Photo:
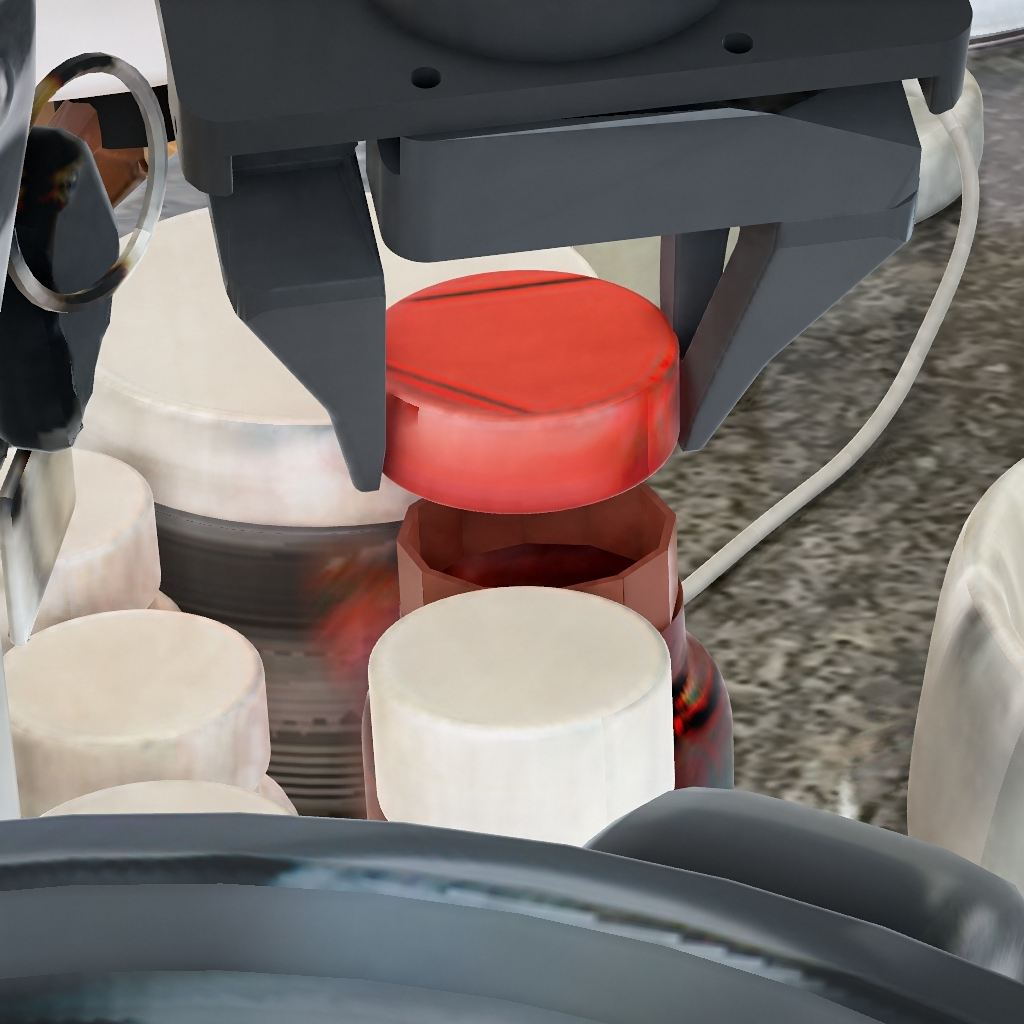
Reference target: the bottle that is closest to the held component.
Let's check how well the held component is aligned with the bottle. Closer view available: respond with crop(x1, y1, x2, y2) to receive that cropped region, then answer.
crop(260, 130, 870, 740)
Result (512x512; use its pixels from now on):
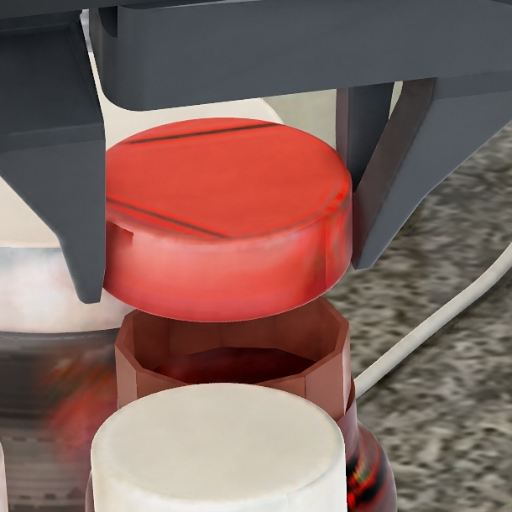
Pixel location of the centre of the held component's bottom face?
(220, 257)
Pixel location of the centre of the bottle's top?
(232, 333)
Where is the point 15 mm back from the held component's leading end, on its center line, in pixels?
(217, 182)
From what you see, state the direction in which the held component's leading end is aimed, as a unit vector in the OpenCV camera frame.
[0.03, 0.86, 0.52]
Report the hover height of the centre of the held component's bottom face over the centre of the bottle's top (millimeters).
9 mm
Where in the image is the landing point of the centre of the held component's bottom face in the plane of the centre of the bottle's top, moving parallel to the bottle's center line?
(222, 303)
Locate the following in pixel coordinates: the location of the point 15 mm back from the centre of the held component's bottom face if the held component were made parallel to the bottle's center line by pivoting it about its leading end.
(216, 180)
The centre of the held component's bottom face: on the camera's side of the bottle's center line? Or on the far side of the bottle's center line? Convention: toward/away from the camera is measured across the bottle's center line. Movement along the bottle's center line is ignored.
far side
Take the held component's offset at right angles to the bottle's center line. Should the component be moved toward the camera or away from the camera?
toward the camera
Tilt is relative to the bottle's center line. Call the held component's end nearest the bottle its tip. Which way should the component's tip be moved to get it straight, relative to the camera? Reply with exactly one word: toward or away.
toward
